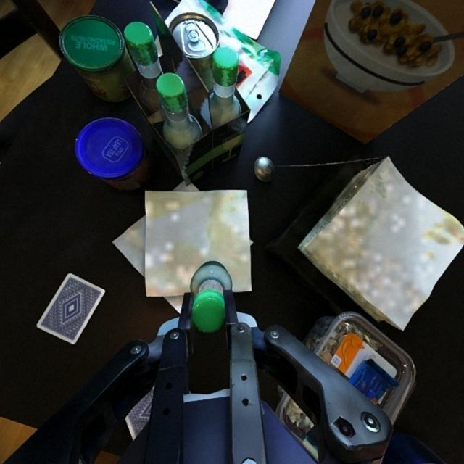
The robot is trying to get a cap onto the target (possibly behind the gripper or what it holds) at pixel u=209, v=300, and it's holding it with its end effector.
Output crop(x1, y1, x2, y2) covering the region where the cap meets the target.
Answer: crop(150, 250, 250, 350)
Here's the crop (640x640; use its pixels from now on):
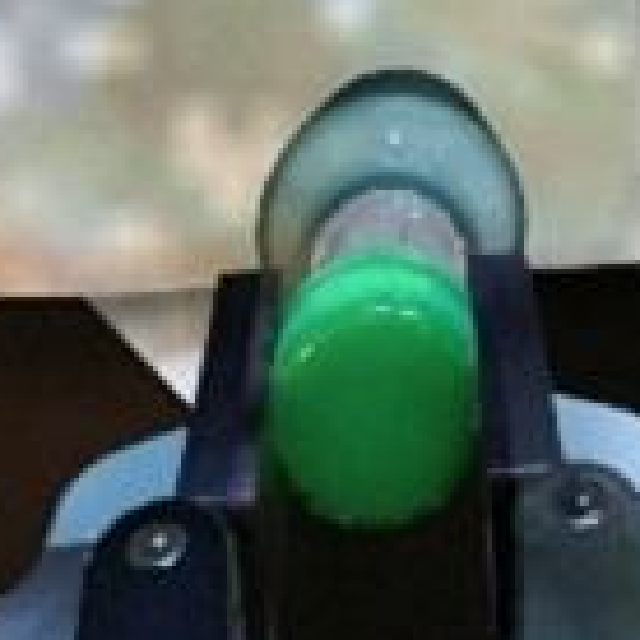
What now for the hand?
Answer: Swing the cap's rear end 7° up in the image, pivoting on its leading end. Shift the cap 2 mm up in the image. Then push it straight on.
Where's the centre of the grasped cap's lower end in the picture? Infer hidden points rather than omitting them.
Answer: (382, 347)
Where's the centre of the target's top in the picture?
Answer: (383, 322)
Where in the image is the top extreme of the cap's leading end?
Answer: (383, 244)
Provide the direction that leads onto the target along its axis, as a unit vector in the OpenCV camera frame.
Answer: [-0.09, 0.10, 0.99]
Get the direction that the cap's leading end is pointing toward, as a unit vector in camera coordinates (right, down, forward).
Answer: [-0.08, -0.03, 1.00]
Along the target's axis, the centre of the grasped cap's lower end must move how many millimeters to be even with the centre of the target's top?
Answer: Can't tell exactly from nearly end-on: about 0 to 16 mm. A side view would settle it.
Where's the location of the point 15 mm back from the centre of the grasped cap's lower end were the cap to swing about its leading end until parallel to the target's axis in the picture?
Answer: (380, 383)
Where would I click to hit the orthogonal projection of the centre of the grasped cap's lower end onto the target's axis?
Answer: (382, 326)
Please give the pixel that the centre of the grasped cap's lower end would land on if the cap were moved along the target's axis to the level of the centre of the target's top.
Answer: (383, 342)
